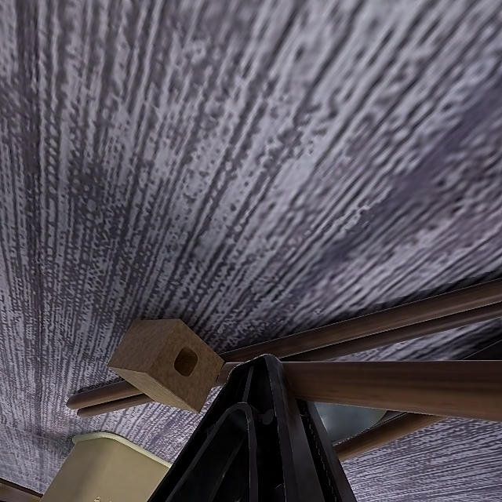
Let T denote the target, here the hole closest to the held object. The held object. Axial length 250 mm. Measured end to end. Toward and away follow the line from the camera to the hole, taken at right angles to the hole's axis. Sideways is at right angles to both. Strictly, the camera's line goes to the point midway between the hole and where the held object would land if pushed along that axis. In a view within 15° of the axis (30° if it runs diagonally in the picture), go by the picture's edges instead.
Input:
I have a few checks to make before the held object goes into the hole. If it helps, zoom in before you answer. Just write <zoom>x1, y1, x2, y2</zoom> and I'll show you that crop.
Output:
<zoom>140, 320, 270, 450</zoom>
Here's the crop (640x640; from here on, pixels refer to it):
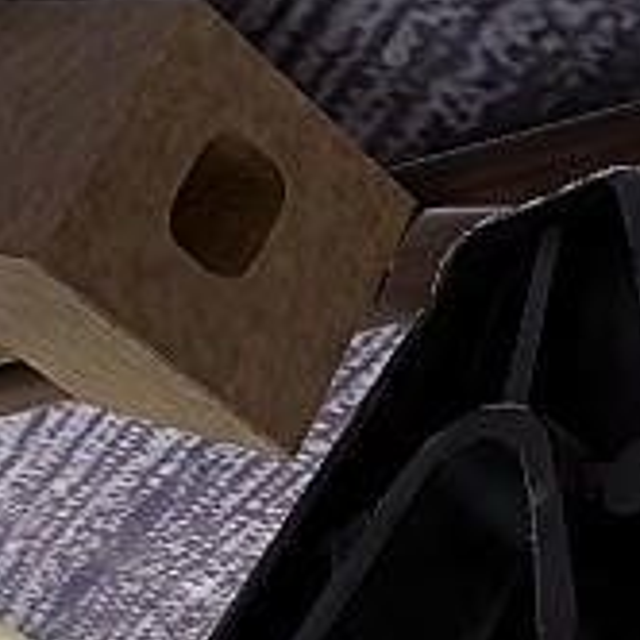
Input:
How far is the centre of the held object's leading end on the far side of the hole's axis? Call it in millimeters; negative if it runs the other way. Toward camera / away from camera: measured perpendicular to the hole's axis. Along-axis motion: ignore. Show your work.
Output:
Leading end at (434, 281), hole at (229, 204)
Gap along the axis ≈ 20.9 mm
Pushed straight in, it lands at (217, 250)
Its miss has a component of 3.1 px nearer to the camera
Scale that way ≈ 11.62 px/mm
Offset = 3.1 / 11.62 = 0.3 mm
Answer: -0.3
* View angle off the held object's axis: 37°
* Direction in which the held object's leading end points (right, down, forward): [-0.66, 0.27, 0.71]
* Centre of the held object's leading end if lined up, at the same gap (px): (444, 227)
